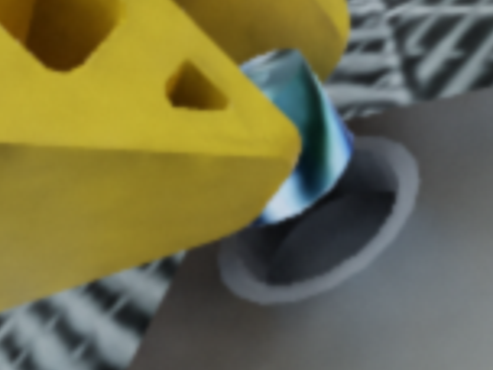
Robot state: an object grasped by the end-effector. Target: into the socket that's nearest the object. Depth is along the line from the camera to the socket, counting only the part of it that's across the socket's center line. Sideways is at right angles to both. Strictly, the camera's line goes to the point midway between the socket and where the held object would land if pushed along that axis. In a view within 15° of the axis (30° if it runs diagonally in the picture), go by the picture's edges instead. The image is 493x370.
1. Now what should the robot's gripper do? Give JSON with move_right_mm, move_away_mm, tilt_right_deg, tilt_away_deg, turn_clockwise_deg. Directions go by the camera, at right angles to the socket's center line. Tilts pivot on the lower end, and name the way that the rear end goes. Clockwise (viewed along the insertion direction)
{"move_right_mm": -0.2, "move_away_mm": -1.8, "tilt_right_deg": 1, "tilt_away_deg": -4, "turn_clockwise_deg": 0}
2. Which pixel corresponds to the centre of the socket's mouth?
(313, 212)
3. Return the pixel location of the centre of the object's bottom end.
(292, 178)
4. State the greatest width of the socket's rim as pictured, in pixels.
183
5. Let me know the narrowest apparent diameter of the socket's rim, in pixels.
105
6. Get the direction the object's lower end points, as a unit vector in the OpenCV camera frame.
[0.42, 0.74, 0.52]
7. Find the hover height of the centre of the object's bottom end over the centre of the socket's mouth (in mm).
4.7
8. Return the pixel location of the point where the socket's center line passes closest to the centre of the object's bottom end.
(295, 185)
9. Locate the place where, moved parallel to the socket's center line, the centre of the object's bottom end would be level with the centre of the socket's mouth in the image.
(310, 204)
